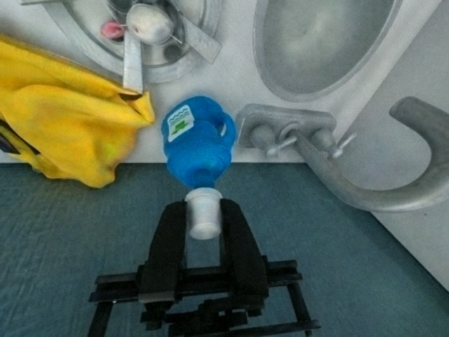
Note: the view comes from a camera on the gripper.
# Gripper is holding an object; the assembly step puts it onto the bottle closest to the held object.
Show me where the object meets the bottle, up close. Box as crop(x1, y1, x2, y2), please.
crop(150, 150, 260, 260)
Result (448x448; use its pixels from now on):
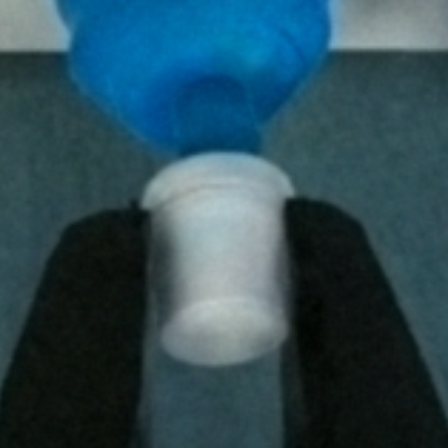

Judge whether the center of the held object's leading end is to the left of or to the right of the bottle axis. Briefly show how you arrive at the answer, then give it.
Leading end at [219, 199], bottle at [220, 151]
Gap along the axis ≈ 12.5 mm
Pushed straight on, it lands at [208, 143]
Its miss has a component of 10.3 px left
Scale that way ≈ 5.58 px/mm
Offset = 10.3 / 5.58 = 1.8 mm
=> Left

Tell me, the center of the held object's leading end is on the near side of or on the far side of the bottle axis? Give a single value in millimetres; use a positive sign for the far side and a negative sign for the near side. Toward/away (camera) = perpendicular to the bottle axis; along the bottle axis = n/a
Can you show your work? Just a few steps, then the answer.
Leading end at [219, 199], bottle at [220, 151]
Gap along the axis ≈ 12.5 mm
Pushed straight on, it lands at [208, 143]
Its miss has a component of 9.8 px to the near side
Scale that way ≈ 3.68 px/mm
Offset = 9.8 / 3.68 = 2.7 mm
=> -2.7

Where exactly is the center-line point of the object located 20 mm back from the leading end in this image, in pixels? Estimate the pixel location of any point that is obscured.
[224, 310]

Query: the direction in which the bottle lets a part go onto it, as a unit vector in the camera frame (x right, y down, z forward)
[-0.23, -0.67, 0.71]

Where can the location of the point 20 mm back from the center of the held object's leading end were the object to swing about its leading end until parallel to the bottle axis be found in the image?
[238, 307]
